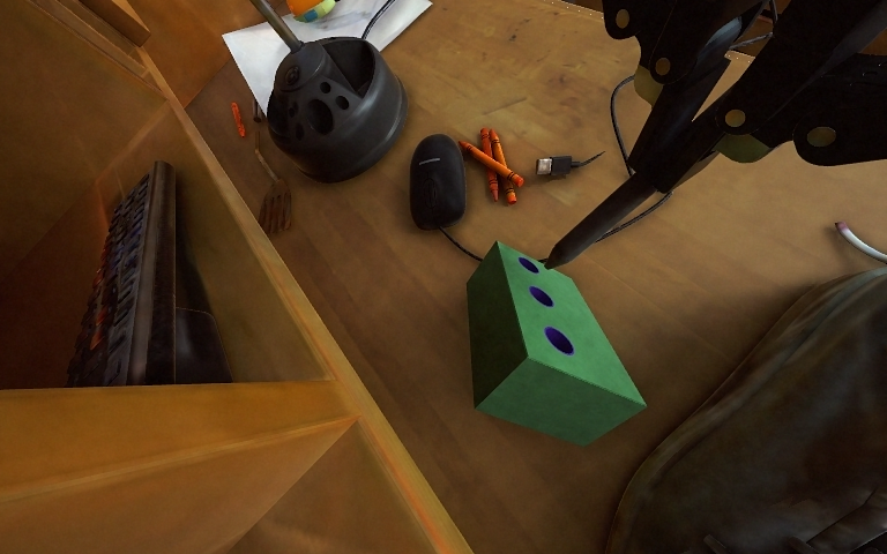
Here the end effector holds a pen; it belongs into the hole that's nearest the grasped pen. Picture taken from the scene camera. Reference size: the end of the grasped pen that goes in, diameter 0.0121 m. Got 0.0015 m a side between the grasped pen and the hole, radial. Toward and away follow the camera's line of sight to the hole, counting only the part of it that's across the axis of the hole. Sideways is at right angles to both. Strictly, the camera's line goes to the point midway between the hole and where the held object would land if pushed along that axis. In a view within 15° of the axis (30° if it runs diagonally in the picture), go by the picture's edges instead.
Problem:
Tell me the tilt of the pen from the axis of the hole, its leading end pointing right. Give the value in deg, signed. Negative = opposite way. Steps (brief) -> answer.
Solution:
Leading end at [545, 268]
50 mm back along its center line: [628, 197]
If it were straight, that would be at [614, 187]
The difference has a component of 16.6 px right
At about 2.28 px/mm, that's 16.6 / 2.28 = 7.3 mm
Its tail end leans asin(7.3 / 50) = 8° that way, so its leading end points left
So: -8
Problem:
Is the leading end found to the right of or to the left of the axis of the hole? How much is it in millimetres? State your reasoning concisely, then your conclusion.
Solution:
Leading end at [545, 268], hole at [541, 296]
Gap along the axis ≈ 15.9 mm
Pushed straight in, it lands at [527, 289]
Its miss has a component of 15.2 px left
Scale that way ≈ 1.81 px/mm
Offset = 15.2 / 1.81 = 8.4 mm
So: Left, 8.4 mm
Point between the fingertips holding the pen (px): [662, 166]
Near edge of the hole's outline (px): [538, 300]
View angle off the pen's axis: 73 degrees
